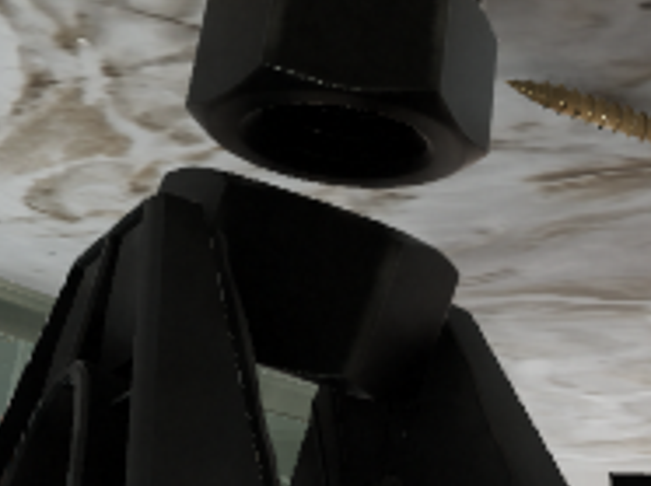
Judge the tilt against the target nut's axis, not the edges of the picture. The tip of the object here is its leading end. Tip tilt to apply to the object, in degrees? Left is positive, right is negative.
+11°
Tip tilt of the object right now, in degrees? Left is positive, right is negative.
-11°
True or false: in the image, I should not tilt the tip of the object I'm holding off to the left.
False
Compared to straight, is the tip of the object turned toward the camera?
Yes
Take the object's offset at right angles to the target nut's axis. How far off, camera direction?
1.5 mm too far from the camera.
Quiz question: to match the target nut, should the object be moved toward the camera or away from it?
Toward it
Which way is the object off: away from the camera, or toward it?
away
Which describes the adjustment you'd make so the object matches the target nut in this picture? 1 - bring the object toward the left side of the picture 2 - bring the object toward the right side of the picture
2
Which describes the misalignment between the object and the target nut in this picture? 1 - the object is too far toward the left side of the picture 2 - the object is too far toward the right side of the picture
1
